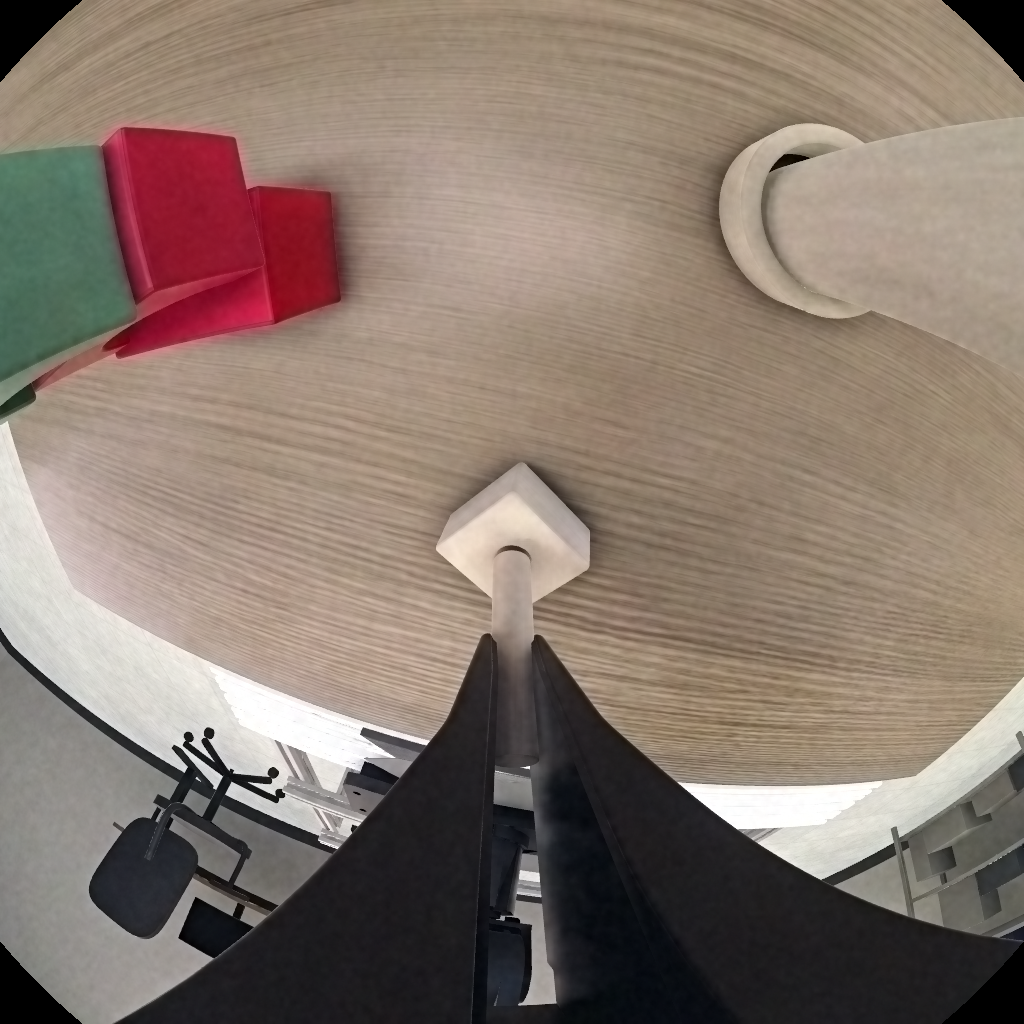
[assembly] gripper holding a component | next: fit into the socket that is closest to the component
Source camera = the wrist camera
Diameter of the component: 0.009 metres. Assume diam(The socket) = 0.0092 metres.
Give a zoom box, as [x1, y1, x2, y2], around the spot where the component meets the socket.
[390, 460, 630, 700]
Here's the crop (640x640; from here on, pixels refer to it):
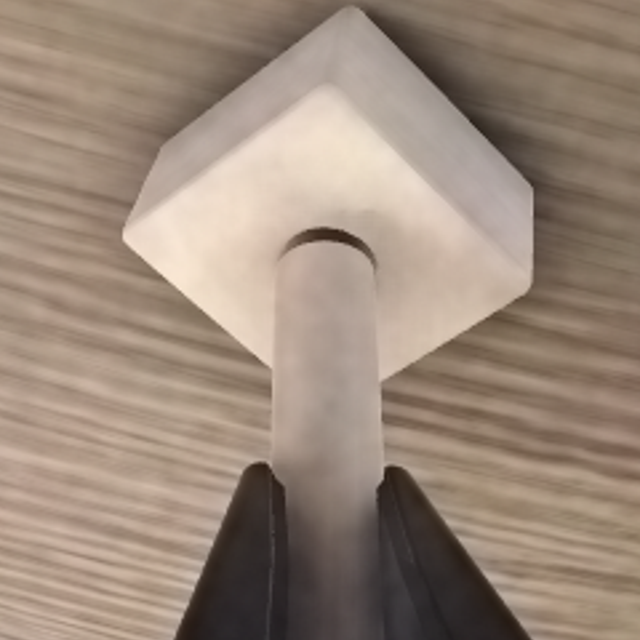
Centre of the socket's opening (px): [328, 270]
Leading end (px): [324, 271]
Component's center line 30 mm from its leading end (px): [328, 570]
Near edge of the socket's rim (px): [337, 232]
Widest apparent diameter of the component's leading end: 100 px
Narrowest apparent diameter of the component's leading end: 65 px
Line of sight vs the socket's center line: 40 degrees
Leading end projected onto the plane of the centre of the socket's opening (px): [333, 235]

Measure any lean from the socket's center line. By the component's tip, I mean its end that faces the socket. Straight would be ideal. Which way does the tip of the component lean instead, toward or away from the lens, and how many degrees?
Toward the lens, 8°

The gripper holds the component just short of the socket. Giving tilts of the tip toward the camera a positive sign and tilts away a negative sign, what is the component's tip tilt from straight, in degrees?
+8°

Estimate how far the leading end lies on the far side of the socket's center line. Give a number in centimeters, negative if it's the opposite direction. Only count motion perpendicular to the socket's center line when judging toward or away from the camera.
-0.44

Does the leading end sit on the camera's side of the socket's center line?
Yes

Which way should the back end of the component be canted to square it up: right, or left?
It should be canted left.
